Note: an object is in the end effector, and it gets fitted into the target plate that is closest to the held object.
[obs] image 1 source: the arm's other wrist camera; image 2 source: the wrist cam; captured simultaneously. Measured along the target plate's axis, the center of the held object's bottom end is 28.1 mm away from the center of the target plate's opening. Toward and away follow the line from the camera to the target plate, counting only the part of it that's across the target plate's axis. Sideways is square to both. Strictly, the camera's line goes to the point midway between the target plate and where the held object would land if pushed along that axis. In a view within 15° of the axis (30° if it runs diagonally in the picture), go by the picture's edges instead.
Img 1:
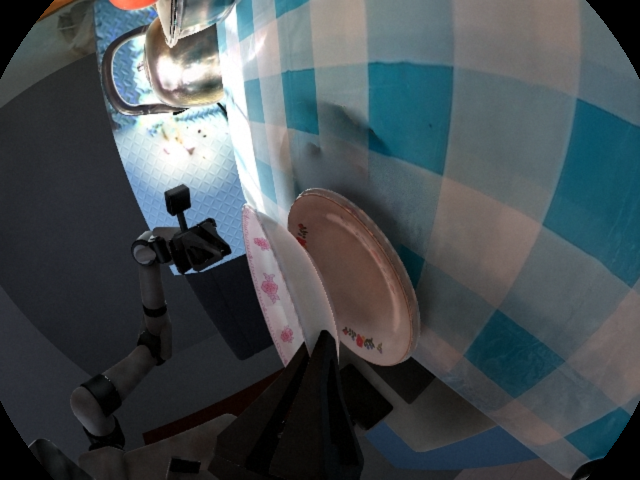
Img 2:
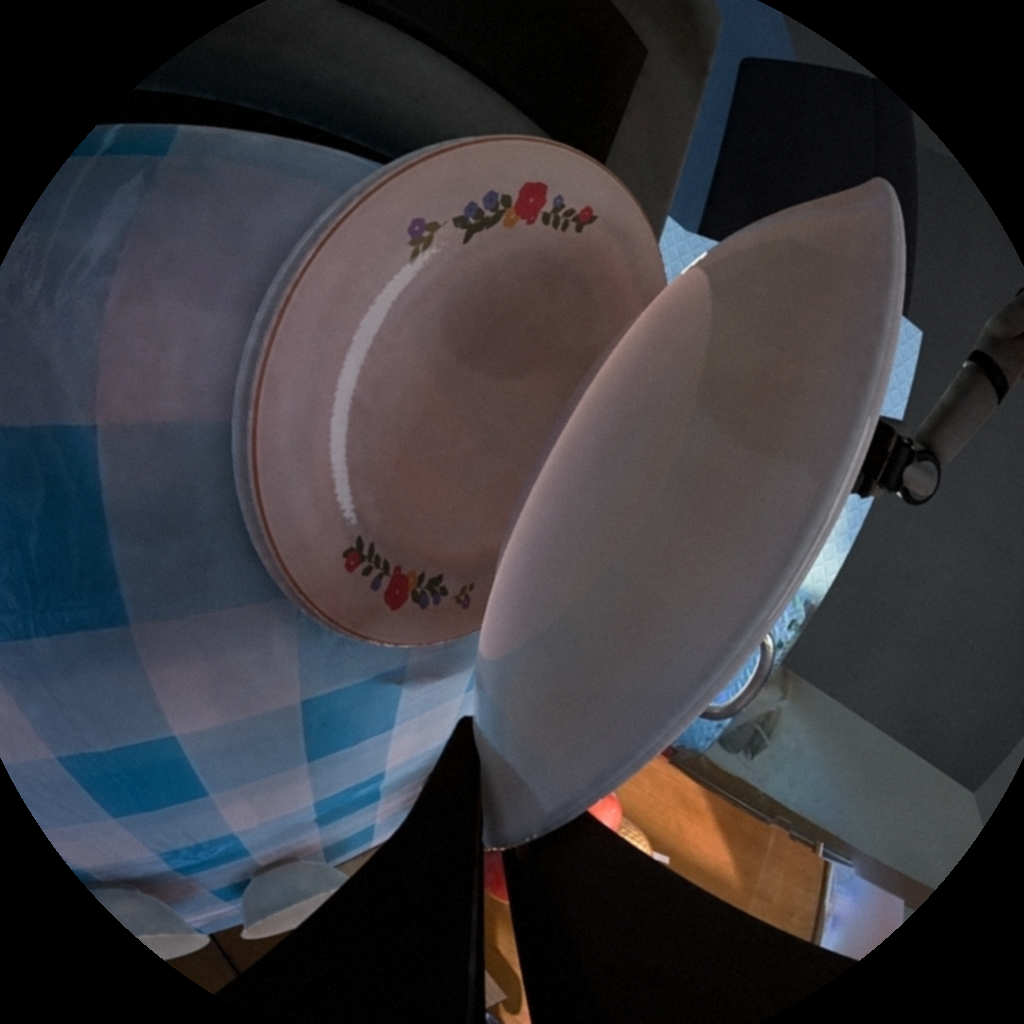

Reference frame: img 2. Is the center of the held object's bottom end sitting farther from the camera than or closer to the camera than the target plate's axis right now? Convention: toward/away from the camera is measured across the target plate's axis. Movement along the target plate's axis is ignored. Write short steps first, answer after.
Img 2: leading end at (614, 469), target plate at (538, 434)
Img 1: leading end at (309, 300), target plate at (337, 285)
Let g be the gap along the axis, d the offset away from img 2's camera, and s the offset downward in img 2
s ≈ -0.8 mm
In img 2 it looks 23.8 mm out along the axis: 0.81 g + 0.58 d = 23.8
In img 1 it looks -1.0 mm across the axis (down is positive): -0.9 d - 0.43 s = -1.0
Solving: g = 28.3 mm, d = 1.5 mm
So: farther
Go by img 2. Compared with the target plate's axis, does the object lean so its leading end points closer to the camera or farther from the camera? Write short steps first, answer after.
If it were straight, the object would be seen about 67° from end-on
It's seen about 76° from end-on
Its rear end leans 76 - 67 = 9° farther from the camera, so its leading end points closer to the camera
So: closer
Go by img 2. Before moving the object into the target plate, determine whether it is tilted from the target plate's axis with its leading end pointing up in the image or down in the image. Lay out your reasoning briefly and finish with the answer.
Leading end at (614, 469)
30 mm back along its center line: (705, 525)
If it were straight, that would be at (707, 518)
The difference has a component of 7.3 px down in the image
At about 3.8 px/mm, that's 7.3 / 3.8 = 1.9 mm
Its rear end leans asin(1.9 / 30) = 4° that way, so its leading end points up in the image
So: up
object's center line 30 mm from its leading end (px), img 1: (276, 311)
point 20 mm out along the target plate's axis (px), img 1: (318, 296)
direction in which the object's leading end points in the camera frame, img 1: [0.89, -0.25, 0.38]
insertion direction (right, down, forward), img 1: [0.82, -0.39, 0.43]
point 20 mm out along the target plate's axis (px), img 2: (588, 459)
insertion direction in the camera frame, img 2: [-0.70, -0.46, 0.55]
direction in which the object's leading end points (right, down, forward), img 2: [-0.75, -0.52, 0.40]
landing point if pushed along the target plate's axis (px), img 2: (541, 433)
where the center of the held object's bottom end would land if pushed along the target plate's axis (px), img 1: (336, 284)
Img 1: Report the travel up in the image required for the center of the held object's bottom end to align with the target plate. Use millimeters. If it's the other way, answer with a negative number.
-1.0
